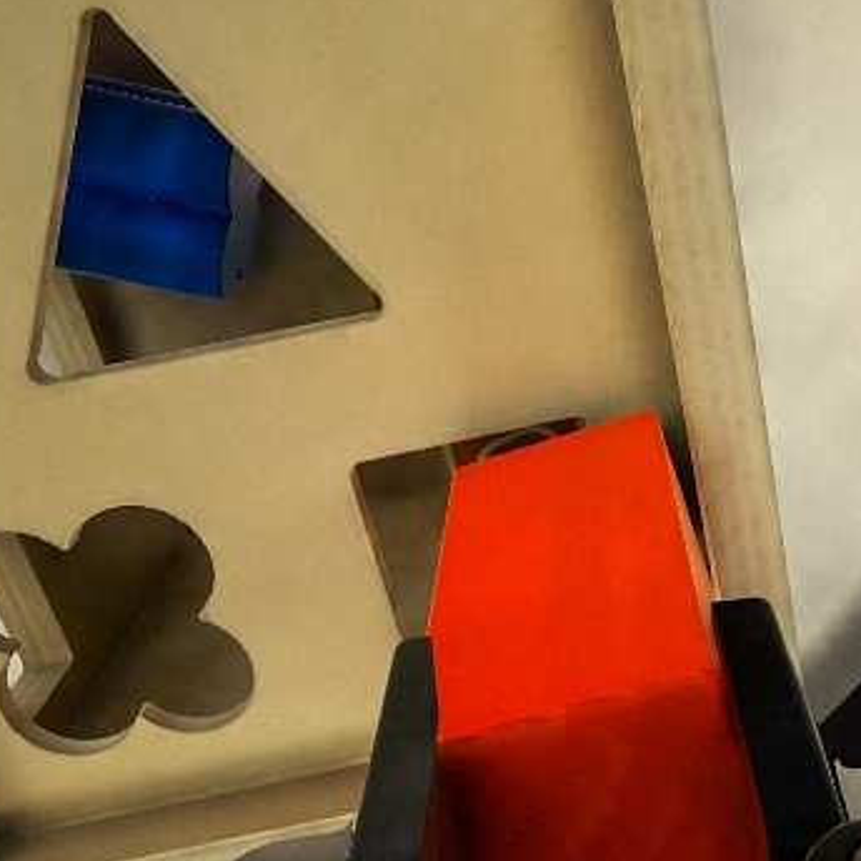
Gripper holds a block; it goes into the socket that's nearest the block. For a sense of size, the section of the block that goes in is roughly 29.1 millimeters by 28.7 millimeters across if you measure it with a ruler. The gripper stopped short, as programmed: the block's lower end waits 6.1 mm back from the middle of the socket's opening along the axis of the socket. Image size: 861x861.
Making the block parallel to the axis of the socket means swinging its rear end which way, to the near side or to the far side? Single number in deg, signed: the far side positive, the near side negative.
-4
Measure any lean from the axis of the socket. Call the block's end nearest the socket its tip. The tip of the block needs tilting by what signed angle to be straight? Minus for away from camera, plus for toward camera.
-4°
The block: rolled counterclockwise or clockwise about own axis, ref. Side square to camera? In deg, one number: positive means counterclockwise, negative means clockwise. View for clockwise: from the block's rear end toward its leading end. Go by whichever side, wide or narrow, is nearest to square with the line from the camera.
14
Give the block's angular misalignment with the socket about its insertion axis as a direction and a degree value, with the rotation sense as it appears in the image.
anticlockwise 7 deg
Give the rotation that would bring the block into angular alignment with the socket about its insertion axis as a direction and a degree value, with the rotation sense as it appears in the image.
clockwise 7 deg
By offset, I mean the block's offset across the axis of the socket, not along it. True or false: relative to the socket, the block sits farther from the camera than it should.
False
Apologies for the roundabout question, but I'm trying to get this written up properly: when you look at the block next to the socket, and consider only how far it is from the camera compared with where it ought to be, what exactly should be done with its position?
Move it farther from the camera
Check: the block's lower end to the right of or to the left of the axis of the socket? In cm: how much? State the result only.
1.29 cm right
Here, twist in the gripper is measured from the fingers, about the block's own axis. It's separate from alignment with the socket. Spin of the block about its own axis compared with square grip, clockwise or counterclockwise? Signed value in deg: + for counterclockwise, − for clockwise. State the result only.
11
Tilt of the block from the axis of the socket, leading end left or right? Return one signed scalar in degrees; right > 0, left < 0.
1
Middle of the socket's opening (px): (496, 549)
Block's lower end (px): (585, 525)
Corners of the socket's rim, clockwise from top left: (346, 465), (588, 414), (633, 626), (412, 672)
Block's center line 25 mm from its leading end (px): (592, 622)
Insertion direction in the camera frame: [-0.07, -0.43, 0.90]
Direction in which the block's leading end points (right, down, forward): [-0.05, -0.49, 0.87]
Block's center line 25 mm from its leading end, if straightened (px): (595, 610)
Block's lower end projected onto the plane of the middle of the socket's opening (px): (582, 508)
